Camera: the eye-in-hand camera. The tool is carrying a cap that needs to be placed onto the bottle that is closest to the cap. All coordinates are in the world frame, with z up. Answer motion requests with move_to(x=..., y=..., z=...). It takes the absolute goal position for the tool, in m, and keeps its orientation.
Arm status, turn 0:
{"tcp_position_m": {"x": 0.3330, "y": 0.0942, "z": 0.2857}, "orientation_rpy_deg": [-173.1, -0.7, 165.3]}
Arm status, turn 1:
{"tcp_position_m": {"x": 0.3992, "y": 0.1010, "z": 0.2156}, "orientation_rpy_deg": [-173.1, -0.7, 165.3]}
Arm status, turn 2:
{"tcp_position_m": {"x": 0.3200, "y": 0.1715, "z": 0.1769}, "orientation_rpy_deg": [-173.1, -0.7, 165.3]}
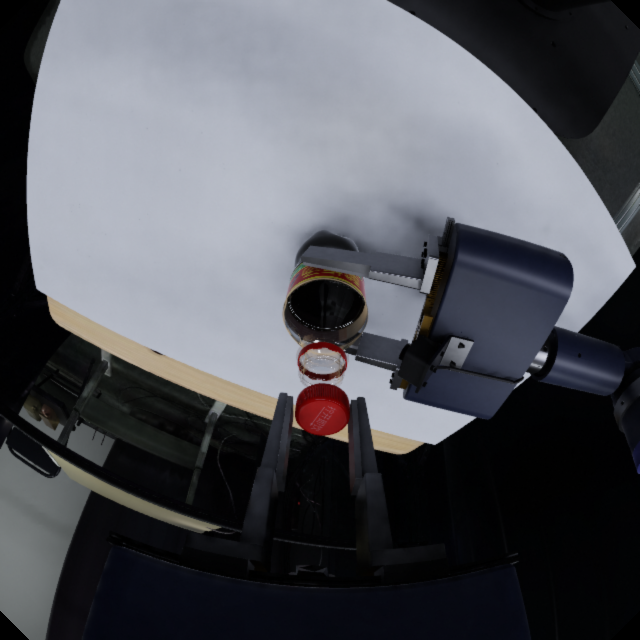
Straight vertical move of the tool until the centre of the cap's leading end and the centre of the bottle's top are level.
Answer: move_to(x=0.3200, y=0.1715, z=0.1638)

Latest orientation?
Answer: [-173.1, -0.7, 165.3]

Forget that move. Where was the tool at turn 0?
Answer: {"x": 0.3330, "y": 0.0942, "z": 0.2857}
